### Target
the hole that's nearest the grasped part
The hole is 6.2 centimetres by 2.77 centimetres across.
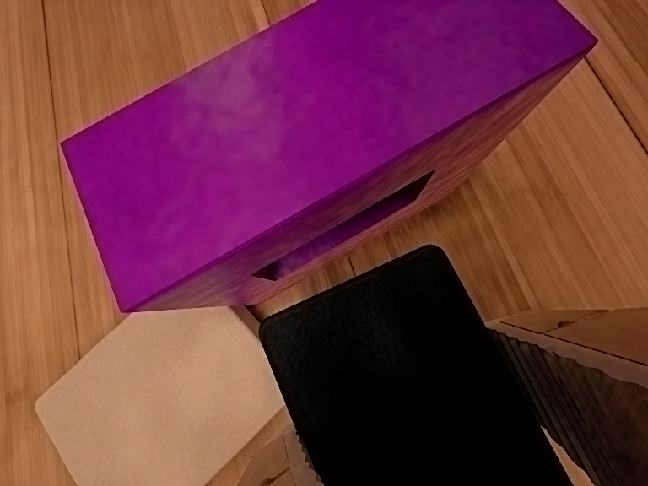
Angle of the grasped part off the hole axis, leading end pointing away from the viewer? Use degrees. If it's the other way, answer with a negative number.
-2

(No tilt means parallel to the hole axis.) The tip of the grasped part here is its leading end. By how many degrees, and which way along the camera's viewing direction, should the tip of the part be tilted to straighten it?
2° away from the camera

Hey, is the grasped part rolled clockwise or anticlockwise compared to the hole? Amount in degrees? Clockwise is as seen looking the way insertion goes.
6° clockwise

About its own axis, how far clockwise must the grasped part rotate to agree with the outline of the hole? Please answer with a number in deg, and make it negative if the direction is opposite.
-6

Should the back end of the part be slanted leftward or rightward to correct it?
It should be slanted rightward.

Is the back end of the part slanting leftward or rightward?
It slants leftward.

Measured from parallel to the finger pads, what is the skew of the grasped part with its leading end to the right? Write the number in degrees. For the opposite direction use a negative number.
0
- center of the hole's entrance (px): [344, 232]
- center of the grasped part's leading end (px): [343, 281]
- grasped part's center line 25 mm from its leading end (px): [377, 352]
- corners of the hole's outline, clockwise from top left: [249, 275], [437, 168], [414, 201], [275, 281]
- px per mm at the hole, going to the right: 3.0
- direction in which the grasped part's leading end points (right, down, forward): [-0.42, -0.89, 0.17]

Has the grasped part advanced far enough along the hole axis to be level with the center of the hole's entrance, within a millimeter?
no
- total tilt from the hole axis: 6°
